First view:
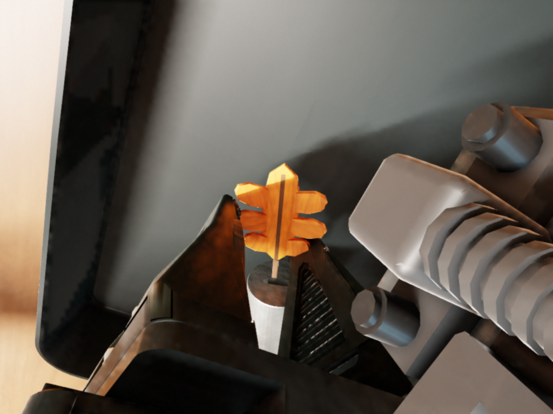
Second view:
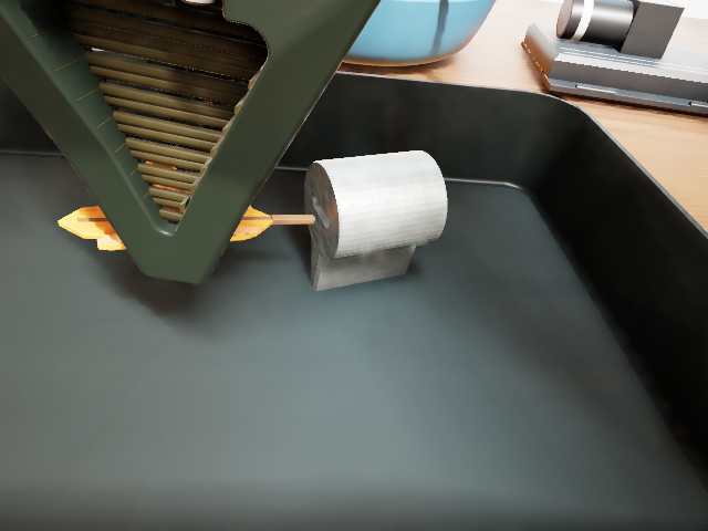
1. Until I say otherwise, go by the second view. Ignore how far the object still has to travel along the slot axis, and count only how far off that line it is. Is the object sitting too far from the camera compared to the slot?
No
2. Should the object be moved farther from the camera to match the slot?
Yes
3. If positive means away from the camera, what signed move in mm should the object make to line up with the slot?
+1.7 mm
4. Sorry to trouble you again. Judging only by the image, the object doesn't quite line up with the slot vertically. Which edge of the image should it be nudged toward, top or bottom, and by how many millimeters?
Top, 1.7 mm
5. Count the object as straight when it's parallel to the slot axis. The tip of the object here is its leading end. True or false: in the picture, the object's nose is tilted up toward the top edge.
False
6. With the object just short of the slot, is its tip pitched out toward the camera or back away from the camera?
Back away from the camera
